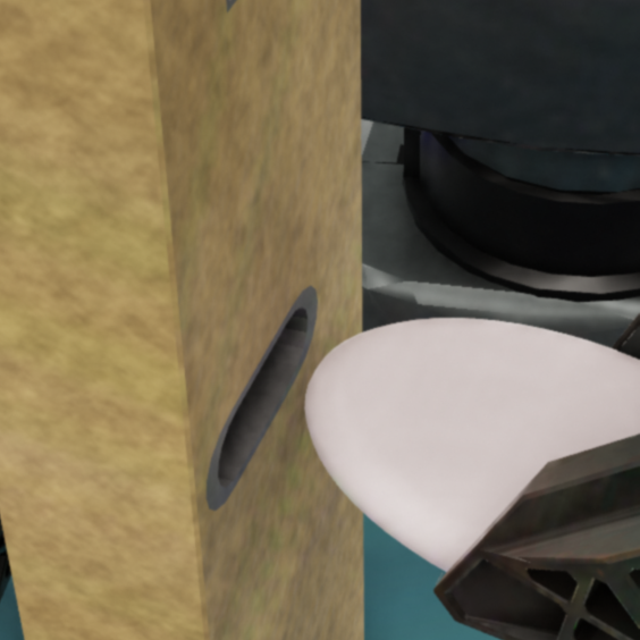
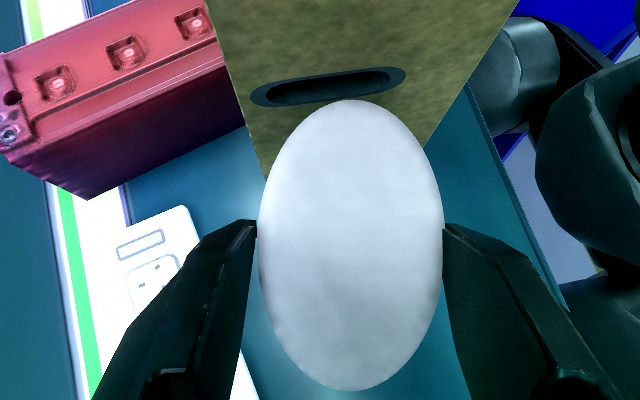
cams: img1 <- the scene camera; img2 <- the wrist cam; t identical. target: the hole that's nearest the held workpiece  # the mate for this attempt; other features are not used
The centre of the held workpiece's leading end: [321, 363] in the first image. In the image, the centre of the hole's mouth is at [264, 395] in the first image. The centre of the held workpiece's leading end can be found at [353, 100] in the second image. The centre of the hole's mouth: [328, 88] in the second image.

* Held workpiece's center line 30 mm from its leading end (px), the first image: [503, 443]
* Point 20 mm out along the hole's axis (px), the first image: [393, 421]
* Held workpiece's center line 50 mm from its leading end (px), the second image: [350, 280]
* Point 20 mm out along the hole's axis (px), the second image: [340, 150]
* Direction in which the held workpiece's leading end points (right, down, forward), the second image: [0.03, -0.98, 0.18]
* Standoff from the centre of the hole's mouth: 7 mm
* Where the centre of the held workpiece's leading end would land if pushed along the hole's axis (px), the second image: [349, 79]
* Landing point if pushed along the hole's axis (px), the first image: [278, 354]

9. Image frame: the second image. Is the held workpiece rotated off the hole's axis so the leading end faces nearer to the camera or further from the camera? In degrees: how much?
Nearer, 4°

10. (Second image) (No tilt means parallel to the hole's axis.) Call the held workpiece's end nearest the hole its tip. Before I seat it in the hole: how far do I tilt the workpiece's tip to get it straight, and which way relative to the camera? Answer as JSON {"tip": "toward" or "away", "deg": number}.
{"tip": "away", "deg": 4}

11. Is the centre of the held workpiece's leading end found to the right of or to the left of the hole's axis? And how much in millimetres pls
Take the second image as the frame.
Right, 6 mm

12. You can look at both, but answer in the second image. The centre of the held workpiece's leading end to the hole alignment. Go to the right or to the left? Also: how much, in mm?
Left, 6 mm

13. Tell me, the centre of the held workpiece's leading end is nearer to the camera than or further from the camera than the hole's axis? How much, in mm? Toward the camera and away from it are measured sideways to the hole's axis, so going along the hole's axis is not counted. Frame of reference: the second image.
Nearer, 2 mm

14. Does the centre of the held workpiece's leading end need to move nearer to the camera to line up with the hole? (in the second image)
No

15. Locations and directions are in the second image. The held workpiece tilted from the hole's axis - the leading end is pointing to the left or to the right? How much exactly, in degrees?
Right, 12°

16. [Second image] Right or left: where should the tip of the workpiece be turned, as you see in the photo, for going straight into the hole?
left

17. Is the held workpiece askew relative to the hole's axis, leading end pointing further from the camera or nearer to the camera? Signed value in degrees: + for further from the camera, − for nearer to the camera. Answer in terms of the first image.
4
